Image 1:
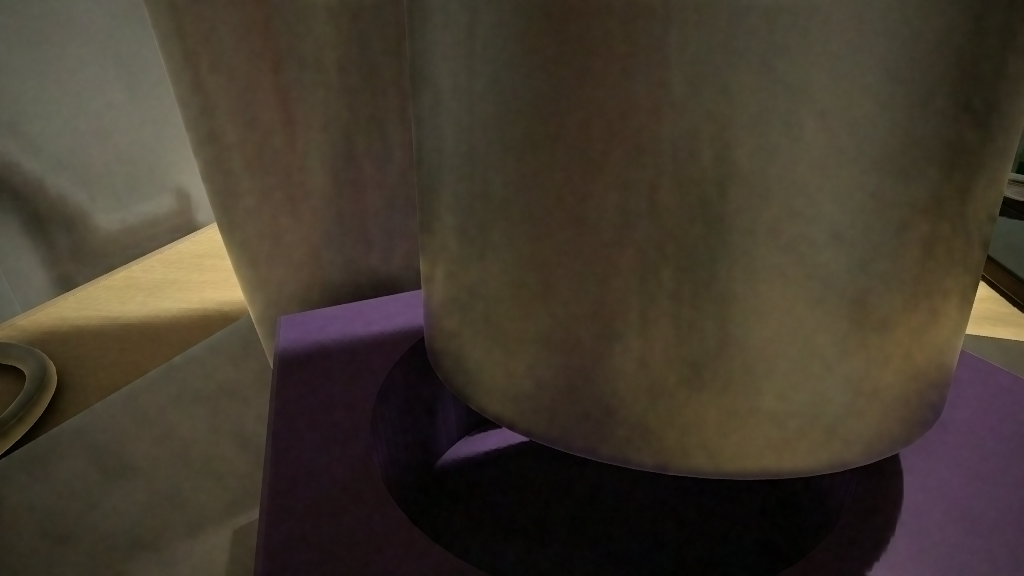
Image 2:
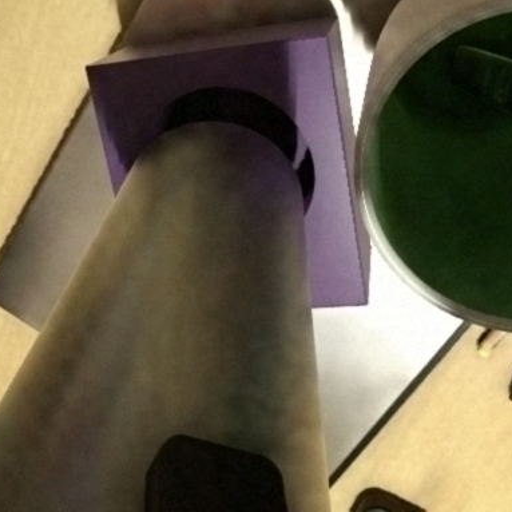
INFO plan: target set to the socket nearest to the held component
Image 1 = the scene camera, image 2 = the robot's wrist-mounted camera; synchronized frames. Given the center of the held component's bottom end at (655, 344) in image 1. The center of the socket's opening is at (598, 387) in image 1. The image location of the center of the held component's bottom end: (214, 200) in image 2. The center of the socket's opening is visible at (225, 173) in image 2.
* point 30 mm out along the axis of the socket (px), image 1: (602, 217)
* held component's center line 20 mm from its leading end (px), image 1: (666, 219)
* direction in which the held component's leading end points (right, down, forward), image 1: [0.00, 0.96, 0.29]
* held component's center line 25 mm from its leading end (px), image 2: (207, 233)
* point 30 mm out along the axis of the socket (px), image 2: (206, 203)
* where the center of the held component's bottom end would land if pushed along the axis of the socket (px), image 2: (220, 192)
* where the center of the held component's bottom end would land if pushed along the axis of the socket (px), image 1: (651, 389)

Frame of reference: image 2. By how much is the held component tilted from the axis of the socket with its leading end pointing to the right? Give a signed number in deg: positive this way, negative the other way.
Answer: -8.8

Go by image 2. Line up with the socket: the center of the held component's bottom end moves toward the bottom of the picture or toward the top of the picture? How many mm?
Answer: 8.4 mm up

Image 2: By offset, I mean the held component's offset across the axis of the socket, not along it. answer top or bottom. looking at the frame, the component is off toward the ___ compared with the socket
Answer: bottom

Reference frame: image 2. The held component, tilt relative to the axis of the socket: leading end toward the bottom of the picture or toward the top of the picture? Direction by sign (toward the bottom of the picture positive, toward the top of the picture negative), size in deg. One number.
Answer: -4.5

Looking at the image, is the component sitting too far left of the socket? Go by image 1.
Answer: No

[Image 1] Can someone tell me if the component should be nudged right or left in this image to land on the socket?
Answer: It should be nudged left.

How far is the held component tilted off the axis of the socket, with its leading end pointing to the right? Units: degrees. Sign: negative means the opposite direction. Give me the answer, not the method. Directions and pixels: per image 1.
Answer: -0.8
